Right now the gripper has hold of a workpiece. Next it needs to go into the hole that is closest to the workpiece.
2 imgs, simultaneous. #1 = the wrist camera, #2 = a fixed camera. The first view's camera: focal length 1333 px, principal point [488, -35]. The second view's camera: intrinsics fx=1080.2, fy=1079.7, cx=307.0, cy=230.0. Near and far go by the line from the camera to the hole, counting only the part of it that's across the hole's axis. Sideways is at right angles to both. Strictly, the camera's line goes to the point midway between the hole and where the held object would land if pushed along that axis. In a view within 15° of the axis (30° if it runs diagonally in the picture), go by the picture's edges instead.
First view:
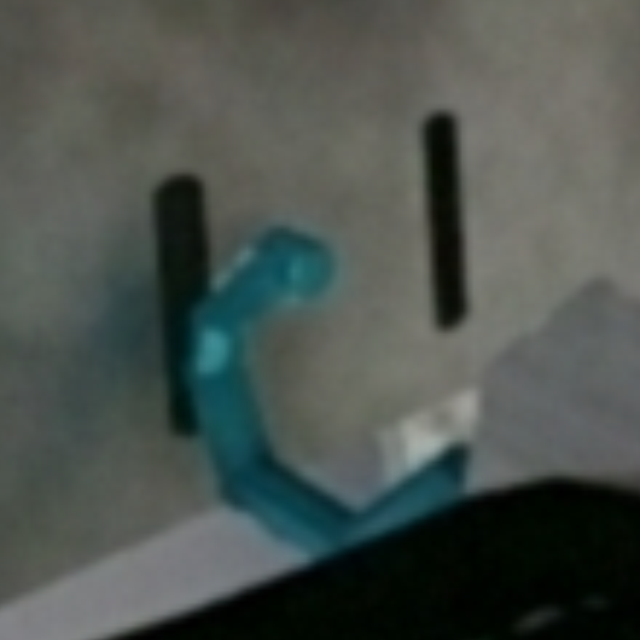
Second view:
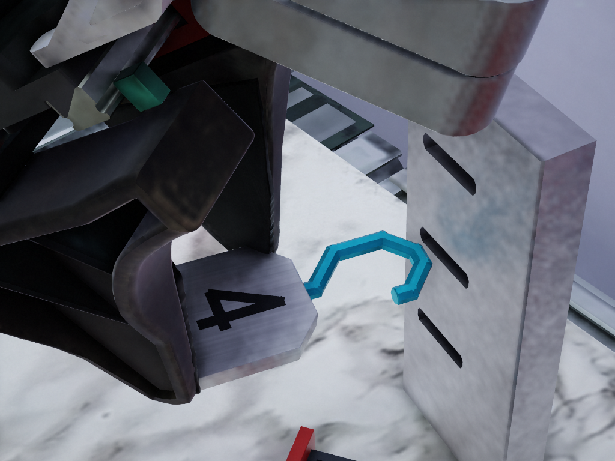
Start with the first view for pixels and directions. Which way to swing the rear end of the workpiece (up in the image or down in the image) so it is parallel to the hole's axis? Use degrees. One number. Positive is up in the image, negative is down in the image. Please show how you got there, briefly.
Leading end at [204, 335]
30 mm back along its center line: [438, 467]
If it were straight, that would be at [452, 421]
The difference has a component of 47.3 px down in the image
At about 15.32 px/mm, that's 47.3 / 15.32 = 3.1 mm
Its rear end leans asin(3.1 / 30) = 6° that way, so its leading end points up in the image
Answer: 6

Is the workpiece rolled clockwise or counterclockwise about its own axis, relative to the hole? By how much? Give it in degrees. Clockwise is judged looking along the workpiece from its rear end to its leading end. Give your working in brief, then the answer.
Across its leading end, its midline runs from [196, 388] to [211, 282]
Matched to the hole, that would run from [205, 385] to [202, 284]
So it's rolled about 11° clockwise
Answer: Clockwise, 11°

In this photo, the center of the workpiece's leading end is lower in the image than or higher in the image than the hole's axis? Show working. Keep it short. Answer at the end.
Leading end at [204, 335], hole at [187, 305]
Gap along the axis ≈ 4.5 mm
Pushed straight in, it lands at [174, 324]
Its miss has a component of 22.2 px down in the image
Scale that way ≈ 11.99 px/mm
Offset = 22.2 / 11.99 = 1.9 mm
Answer: Lower
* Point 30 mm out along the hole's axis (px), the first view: [421, 382]
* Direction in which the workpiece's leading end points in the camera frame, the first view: [-0.69, -0.10, 0.72]
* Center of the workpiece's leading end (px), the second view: [427, 256]
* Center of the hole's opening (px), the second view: [443, 257]
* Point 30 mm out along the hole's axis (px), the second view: [345, 297]
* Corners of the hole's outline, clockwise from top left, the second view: [420, 224], [469, 276], [468, 291], [420, 238]
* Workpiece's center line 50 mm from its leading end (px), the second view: [250, 307]
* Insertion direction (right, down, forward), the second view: [0.88, -0.34, 0.32]
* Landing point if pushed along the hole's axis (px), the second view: [441, 250]

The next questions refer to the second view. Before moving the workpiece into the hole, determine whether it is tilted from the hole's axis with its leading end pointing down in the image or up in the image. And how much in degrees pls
Down, 6°

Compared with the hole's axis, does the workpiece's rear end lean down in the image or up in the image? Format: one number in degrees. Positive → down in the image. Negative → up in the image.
-6
